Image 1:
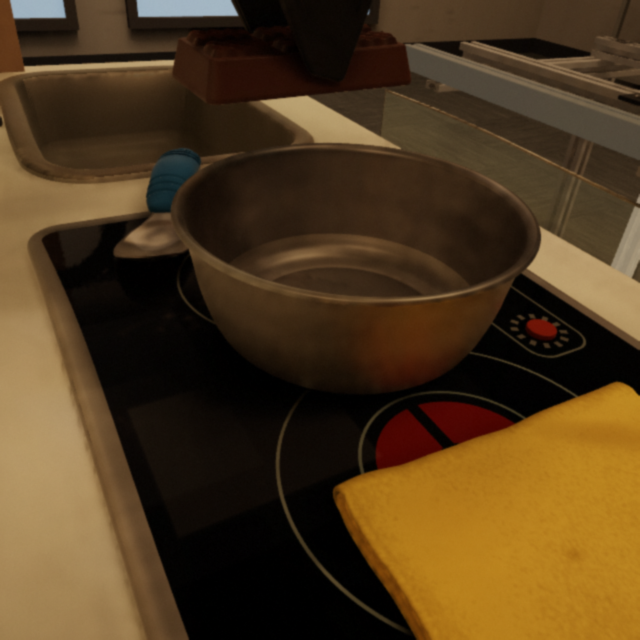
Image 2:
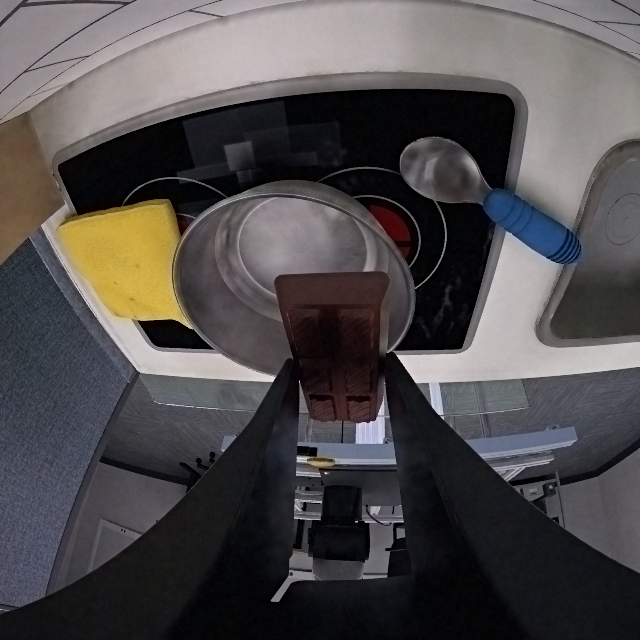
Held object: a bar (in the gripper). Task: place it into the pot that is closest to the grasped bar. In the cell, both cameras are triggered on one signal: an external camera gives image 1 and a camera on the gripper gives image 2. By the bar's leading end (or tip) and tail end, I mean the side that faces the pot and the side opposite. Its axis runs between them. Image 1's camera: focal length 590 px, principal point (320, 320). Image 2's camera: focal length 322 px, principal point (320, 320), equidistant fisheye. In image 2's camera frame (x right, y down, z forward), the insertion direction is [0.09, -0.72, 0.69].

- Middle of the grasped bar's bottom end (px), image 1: (294, 80)
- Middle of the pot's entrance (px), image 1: (356, 202)
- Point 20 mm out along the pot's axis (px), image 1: (362, 143)
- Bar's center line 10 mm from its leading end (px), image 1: (294, 47)
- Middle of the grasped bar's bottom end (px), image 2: (339, 350)
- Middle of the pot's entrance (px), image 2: (288, 310)
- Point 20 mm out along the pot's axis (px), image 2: (281, 342)
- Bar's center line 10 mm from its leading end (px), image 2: (337, 372)
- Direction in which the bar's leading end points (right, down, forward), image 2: [0.09, -0.71, 0.70]
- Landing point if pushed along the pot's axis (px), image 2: (342, 290)
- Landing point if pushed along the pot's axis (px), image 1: (290, 178)
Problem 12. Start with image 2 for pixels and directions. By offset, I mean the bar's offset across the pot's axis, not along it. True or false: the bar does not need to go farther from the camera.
False
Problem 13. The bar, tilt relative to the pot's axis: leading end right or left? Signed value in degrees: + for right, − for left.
0.4
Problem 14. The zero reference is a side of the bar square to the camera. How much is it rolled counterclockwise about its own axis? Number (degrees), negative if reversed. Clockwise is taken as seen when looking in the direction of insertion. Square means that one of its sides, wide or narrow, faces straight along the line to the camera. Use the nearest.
6.5
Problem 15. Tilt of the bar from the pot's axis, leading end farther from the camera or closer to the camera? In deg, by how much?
Farther, 1.0 deg
